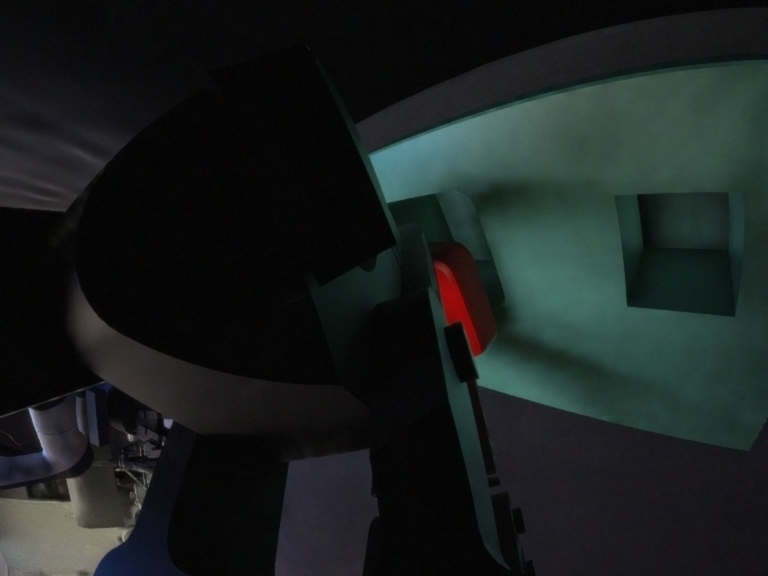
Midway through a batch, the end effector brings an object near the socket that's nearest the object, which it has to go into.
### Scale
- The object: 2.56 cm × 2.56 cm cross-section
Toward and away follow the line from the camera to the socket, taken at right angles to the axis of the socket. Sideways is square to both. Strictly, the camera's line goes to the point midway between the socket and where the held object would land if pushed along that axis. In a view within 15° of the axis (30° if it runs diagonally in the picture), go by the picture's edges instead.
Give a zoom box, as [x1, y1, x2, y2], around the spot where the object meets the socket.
[300, 120, 590, 410]
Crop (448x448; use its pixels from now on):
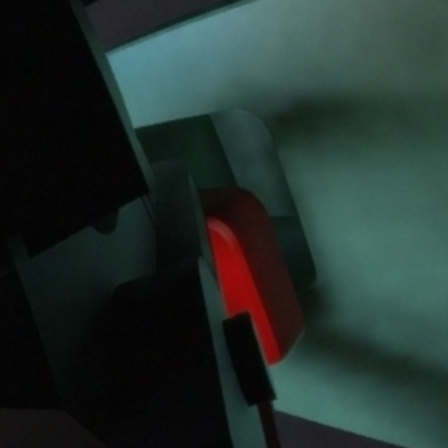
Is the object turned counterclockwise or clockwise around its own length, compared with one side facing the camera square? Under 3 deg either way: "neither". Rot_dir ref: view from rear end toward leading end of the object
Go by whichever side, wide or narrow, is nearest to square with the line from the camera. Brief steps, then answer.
Across its leading end, its midline runs from (189, 186) to (247, 326)
Square to the camera, that would run from (161, 201) to (279, 321)
So it's rolled about 34° clockwise
Final answer: clockwise
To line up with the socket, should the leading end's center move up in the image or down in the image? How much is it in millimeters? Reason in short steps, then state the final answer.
Leading end at (220, 261), socket at (215, 207)
Gap along the axis ≈ 4.6 mm
Pushed straight in, it lands at (237, 244)
Its miss has a component of 42.4 px down in the image
Scale that way ≈ 6.5 px/mm
Offset = 42.4 / 6.5 = 6.5 mm
Final answer: 6.5 mm up
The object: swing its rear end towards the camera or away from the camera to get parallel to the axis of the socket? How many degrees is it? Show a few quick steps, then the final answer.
If it were straight, the object would be seen about 54° from end-on
It's seen about 53° from end-on
Its rear end leans 54 - 53 = 1° towards the camera, so its leading end points away from the camera
Final answer: 1 deg away
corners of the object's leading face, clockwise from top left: (132, 191), (261, 181), (314, 338), (191, 316)
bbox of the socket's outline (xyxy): [116, 104, 323, 294]
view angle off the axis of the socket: 51 deg
